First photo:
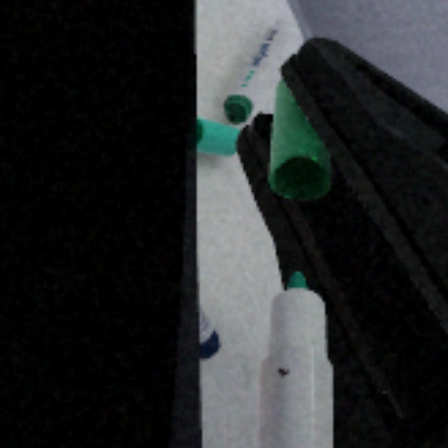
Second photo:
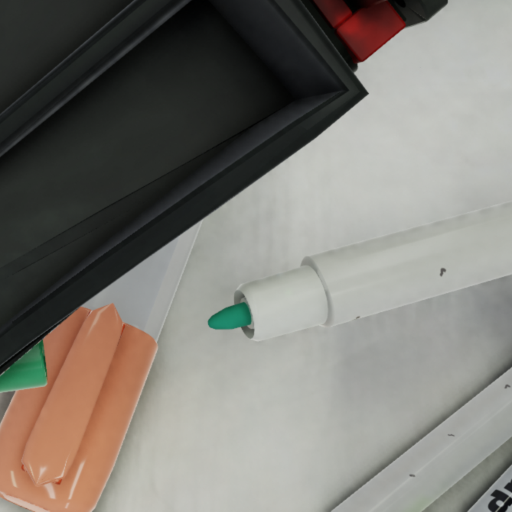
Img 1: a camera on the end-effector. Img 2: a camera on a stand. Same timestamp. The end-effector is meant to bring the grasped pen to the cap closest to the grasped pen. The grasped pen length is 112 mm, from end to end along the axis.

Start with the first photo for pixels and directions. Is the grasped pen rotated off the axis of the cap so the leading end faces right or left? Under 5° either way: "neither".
neither
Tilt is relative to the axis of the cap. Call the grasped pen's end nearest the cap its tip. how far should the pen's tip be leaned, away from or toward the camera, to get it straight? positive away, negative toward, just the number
+10°
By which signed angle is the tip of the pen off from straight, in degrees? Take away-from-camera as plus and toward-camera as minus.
-10°
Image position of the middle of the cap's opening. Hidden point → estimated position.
[300, 178]
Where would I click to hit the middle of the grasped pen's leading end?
[297, 272]
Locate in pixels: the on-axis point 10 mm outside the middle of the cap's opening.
[299, 212]
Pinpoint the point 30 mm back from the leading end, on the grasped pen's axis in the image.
[295, 430]
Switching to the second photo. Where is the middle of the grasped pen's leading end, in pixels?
[207, 324]
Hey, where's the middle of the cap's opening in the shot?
[42, 348]
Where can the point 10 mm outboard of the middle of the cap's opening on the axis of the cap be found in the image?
[108, 339]
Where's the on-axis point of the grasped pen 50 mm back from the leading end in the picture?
[486, 246]
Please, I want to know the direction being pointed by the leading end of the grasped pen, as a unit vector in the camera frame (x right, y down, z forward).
[-0.95, 0.24, -0.22]
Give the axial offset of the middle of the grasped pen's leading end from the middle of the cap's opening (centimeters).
2.6 cm
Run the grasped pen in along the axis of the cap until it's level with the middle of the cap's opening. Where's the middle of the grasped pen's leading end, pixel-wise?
[42, 347]
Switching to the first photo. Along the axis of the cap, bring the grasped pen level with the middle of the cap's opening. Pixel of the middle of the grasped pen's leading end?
[300, 179]
